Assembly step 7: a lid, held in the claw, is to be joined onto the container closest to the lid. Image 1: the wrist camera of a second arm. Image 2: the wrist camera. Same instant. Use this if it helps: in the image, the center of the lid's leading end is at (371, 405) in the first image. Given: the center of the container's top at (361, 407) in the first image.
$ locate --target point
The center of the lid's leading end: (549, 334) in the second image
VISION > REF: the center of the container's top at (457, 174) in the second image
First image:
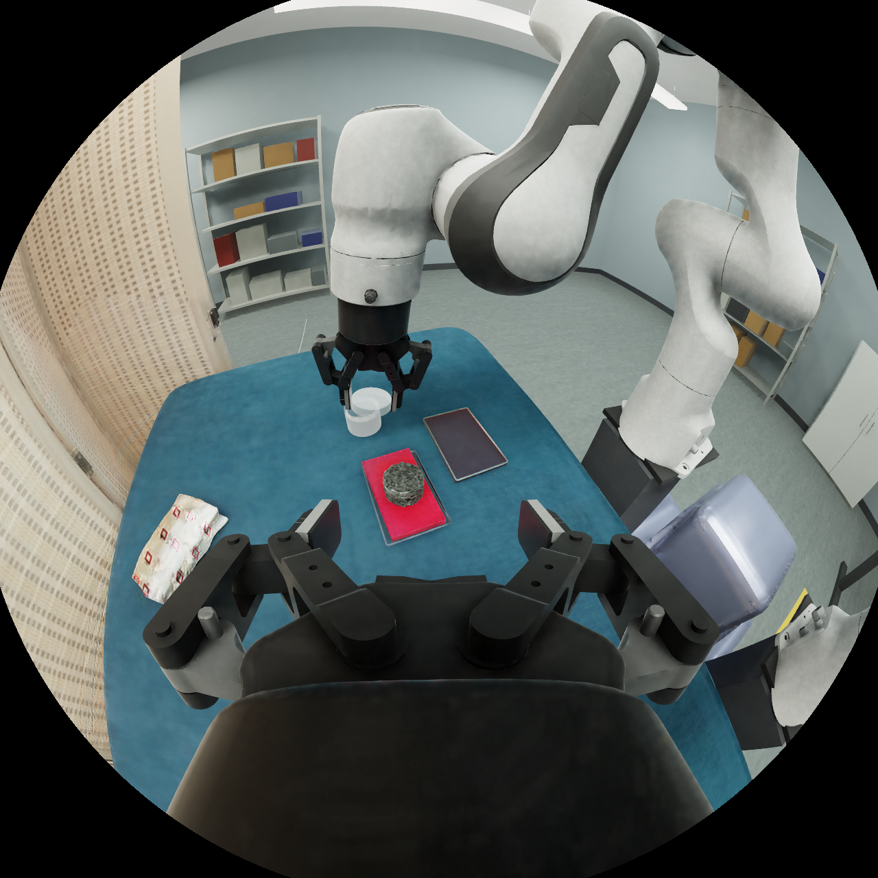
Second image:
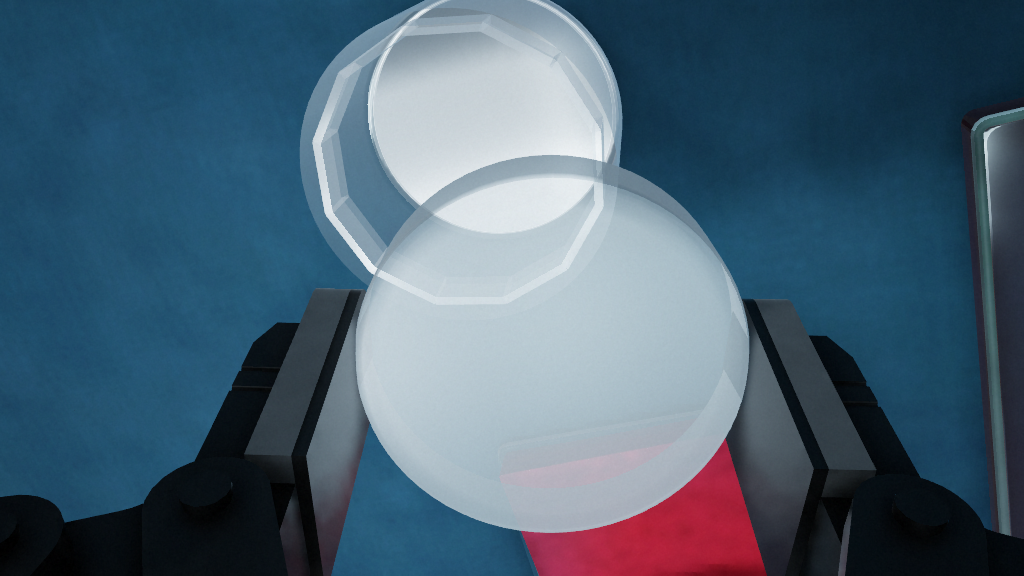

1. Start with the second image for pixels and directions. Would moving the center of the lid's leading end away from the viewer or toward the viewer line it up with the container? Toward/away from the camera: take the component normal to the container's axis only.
Toward
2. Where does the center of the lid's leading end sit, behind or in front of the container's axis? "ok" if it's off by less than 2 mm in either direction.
Behind
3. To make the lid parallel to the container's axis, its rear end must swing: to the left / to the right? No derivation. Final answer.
Left
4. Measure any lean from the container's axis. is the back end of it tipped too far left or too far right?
right
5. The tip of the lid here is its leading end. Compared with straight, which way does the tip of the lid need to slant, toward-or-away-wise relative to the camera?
Toward the camera
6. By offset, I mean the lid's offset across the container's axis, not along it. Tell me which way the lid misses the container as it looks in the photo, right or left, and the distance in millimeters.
Right, 22.0 millimeters
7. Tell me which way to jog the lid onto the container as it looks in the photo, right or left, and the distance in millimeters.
Left, 22.0 millimeters
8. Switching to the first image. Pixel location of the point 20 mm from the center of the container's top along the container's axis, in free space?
(359, 395)
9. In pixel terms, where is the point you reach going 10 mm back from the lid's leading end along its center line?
(371, 399)
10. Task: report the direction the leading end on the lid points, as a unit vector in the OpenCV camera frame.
[-0.14, 0.75, 0.64]
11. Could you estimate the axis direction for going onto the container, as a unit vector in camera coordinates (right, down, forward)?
[-0.03, 0.70, 0.72]
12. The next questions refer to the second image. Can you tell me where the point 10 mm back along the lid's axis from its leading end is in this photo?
(550, 363)
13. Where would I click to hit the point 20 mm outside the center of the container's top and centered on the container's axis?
(429, 218)
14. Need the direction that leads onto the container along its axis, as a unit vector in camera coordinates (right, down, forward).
[0.14, -0.42, 0.90]
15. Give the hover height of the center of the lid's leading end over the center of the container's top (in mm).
17.1 mm
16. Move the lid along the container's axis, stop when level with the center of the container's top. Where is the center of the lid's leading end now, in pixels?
(559, 286)
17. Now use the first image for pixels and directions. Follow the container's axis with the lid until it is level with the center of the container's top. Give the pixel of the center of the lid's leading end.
(372, 415)
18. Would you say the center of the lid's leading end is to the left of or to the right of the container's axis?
Right
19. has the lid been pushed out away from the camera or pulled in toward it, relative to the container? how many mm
pulled in toward the camera, 21.1 mm
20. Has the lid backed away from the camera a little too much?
No
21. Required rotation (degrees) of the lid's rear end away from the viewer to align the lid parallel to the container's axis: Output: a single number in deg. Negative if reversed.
-3
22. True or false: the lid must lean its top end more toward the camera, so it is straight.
True
